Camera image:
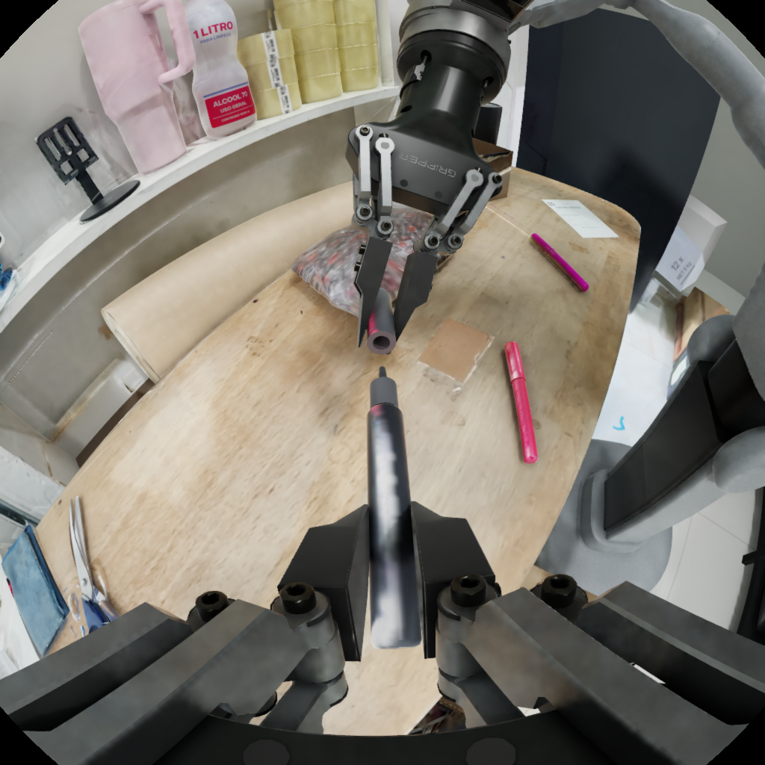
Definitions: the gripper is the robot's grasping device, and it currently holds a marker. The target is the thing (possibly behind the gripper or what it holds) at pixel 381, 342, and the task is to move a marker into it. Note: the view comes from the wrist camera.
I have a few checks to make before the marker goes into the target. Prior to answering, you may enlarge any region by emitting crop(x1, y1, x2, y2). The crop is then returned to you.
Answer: crop(320, 280, 460, 420)
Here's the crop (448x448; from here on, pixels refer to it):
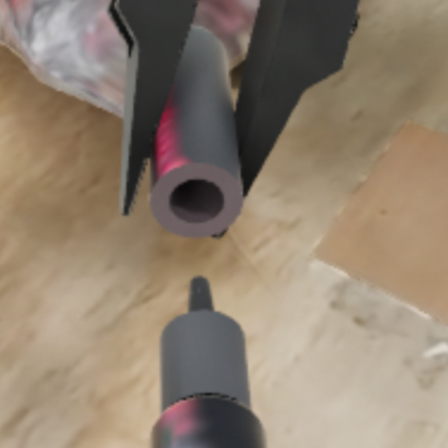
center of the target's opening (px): x=196, y=201
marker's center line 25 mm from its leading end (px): x=206, y=411
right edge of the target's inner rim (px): x=224, y=199
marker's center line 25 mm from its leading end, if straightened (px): x=206, y=412
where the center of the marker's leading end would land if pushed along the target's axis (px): x=193, y=179
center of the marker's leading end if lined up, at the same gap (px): x=202, y=305
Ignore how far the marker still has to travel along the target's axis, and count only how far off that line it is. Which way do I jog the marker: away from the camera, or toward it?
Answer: away
